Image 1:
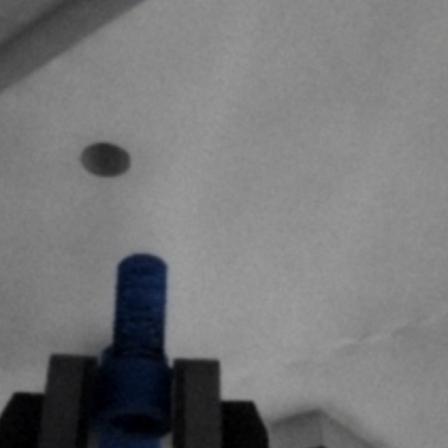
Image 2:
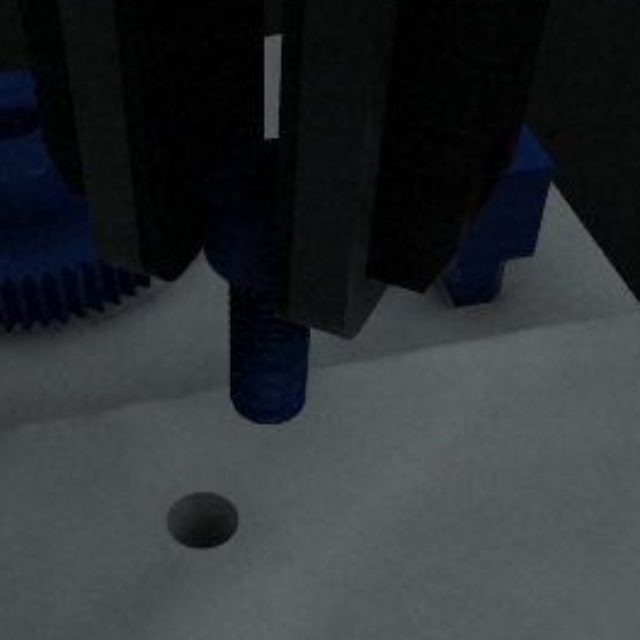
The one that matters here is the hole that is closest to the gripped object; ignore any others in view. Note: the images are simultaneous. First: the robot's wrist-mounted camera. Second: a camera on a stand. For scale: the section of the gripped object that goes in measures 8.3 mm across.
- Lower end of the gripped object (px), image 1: [142, 266]
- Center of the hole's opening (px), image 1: [105, 161]
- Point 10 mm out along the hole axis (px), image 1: [101, 204]
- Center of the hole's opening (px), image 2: [202, 519]
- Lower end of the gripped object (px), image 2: [267, 397]
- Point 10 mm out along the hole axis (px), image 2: [199, 468]
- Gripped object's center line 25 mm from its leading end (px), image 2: [268, 211]
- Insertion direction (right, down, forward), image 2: [0.12, 0.65, 0.75]
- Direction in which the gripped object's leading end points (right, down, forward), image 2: [0.12, 0.64, 0.75]
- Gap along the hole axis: 24.0 mm
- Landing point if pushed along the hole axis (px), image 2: [266, 531]
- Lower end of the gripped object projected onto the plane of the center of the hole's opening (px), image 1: [149, 155]
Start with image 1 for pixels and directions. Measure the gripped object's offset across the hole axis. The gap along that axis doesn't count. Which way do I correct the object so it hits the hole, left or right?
left
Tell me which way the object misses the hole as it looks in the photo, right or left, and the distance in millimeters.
Right, 7.8 millimeters
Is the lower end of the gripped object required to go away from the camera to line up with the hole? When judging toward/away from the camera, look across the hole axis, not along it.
Yes
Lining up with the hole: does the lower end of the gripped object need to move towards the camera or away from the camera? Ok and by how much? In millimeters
Away, 2.4 mm
